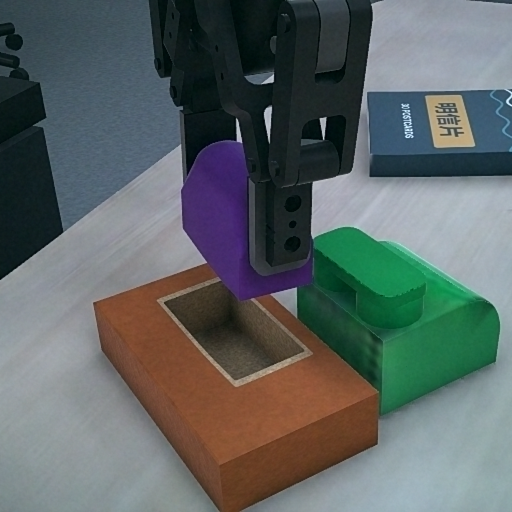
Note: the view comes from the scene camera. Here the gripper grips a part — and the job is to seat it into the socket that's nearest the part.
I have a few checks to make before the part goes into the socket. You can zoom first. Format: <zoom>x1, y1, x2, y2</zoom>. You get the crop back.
<zoom>70, 140, 380, 450</zoom>
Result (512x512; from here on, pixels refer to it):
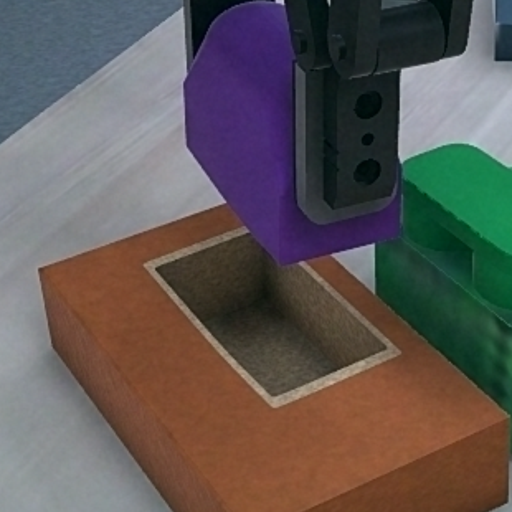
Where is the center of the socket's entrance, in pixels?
(264, 306)
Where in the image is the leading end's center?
(286, 192)
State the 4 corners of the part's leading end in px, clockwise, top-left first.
(182, 147), (293, 125), (401, 241), (276, 271)
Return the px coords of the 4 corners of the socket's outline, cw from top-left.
(151, 267), (260, 228), (389, 349), (269, 399)
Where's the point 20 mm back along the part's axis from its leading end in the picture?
(286, 119)
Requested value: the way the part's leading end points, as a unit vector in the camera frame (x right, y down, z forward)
[-0.01, 0.86, 0.51]
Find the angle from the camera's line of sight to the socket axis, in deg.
54
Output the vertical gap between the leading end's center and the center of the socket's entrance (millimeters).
31.6
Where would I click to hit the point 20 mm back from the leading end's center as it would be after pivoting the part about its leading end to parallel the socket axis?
(280, 120)
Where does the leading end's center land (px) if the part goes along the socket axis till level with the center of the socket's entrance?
(293, 297)
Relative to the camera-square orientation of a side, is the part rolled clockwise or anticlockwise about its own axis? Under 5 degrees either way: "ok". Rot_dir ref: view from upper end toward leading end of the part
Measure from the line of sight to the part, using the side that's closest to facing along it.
anticlockwise
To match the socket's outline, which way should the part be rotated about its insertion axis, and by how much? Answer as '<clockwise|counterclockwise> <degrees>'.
counterclockwise 6
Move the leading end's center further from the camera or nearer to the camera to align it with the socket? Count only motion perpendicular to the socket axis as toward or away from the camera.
nearer
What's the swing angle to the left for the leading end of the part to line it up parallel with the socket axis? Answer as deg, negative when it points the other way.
-4
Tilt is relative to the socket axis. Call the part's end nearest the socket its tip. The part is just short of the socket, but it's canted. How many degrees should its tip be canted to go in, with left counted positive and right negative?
-4°
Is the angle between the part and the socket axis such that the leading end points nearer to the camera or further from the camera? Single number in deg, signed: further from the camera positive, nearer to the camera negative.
-1
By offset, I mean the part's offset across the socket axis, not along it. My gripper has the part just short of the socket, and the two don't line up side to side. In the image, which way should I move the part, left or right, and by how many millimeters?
Left, 7.5 mm
